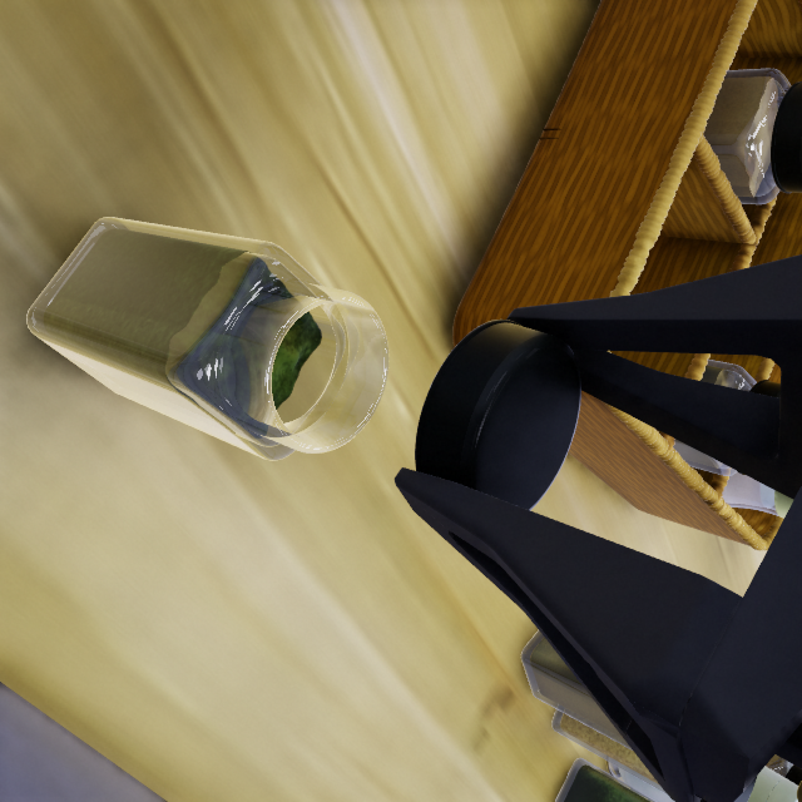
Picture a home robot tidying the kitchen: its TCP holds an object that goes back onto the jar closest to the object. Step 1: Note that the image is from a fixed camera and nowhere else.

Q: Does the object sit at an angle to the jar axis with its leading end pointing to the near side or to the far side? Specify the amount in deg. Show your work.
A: If it were straight, the object would be seen about 52° from end-on
It's seen about 59° from end-on
Its tail end leans 59 - 52 = 7° to the far side, so its leading end points to the near side
Answer: Near side, 7°

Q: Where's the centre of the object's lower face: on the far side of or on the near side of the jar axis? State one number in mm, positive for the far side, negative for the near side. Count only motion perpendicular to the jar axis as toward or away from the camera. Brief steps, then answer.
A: Leading end at (478, 415), jar at (332, 373)
Gap along the axis ≈ 28.5 mm
Pushed straight on, it lands at (388, 389)
Its miss has a component of 58.2 px to the far side
Scale that way ≈ 3.08 px/mm
Offset = 58.2 / 3.08 = 18.9 mm
Answer: 18.9

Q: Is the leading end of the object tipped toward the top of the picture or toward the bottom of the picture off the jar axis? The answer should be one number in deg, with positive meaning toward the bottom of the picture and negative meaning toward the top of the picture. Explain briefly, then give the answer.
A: Leading end at (478, 415)
10 mm back along its center line: (516, 430)
If it were straight, that would be at (515, 426)
The difference has a component of 3.4 px toward the bottom of the picture
At about 4.74 px/mm, that's 3.4 / 4.74 = 0.7 mm
Its tail end leans asin(0.7 / 10) = 4° that way, so its leading end points toward the top of the picture
Answer: -4
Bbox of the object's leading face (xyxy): [414, 318, 535, 509]
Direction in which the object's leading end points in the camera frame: [-0.75, -0.30, 0.59]
